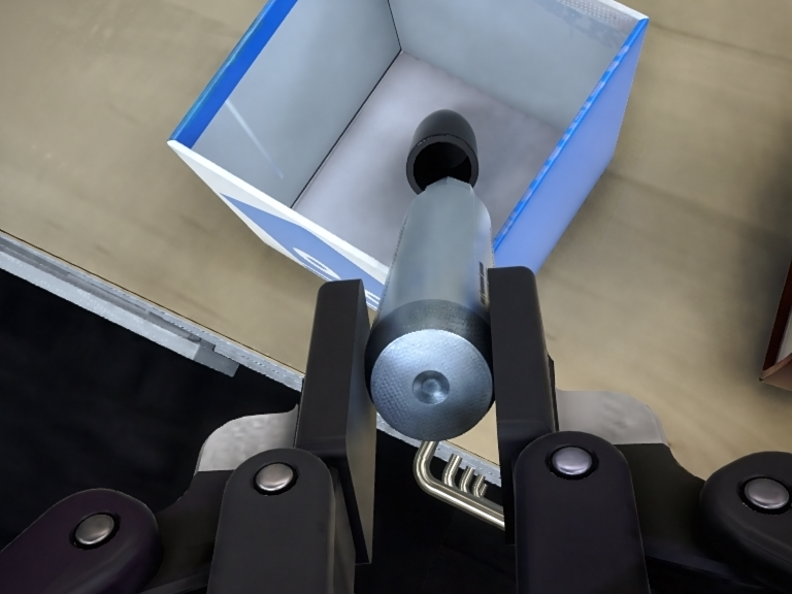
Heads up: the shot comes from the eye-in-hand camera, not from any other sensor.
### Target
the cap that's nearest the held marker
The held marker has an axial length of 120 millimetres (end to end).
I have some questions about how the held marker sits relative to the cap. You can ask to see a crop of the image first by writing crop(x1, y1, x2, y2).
crop(310, 90, 560, 340)
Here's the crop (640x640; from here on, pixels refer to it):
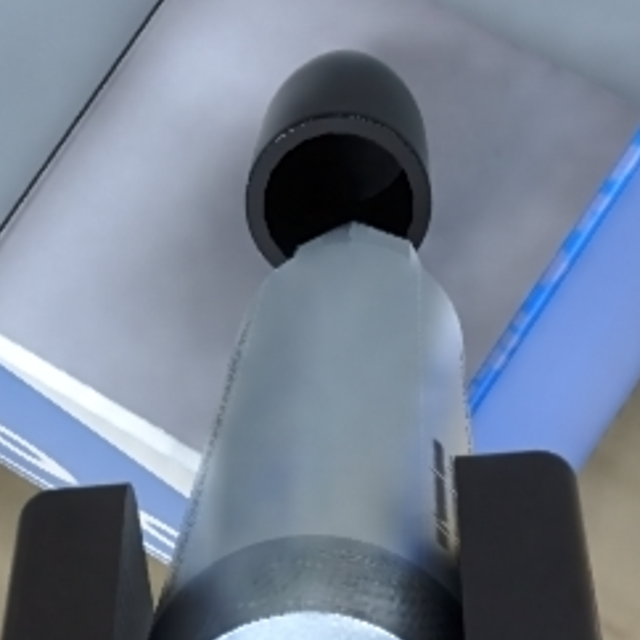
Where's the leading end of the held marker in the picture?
[356, 299]
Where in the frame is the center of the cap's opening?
[338, 206]
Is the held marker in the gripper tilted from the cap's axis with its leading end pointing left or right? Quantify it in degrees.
right, 1°
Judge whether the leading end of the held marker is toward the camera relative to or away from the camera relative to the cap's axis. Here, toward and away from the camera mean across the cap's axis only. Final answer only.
toward
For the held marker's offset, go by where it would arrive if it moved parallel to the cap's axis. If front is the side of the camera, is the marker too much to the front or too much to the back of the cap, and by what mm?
Too much to the front, 0.7 mm.
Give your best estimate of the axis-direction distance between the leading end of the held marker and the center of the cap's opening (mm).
35.3 mm
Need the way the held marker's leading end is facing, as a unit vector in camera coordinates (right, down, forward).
[0.08, -0.32, 0.94]
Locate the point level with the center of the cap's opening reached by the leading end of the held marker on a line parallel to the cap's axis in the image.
[361, 201]
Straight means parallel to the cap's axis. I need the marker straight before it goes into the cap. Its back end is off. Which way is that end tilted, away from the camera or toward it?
Toward the camera.
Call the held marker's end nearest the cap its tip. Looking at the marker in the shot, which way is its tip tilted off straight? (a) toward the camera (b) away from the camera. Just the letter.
b
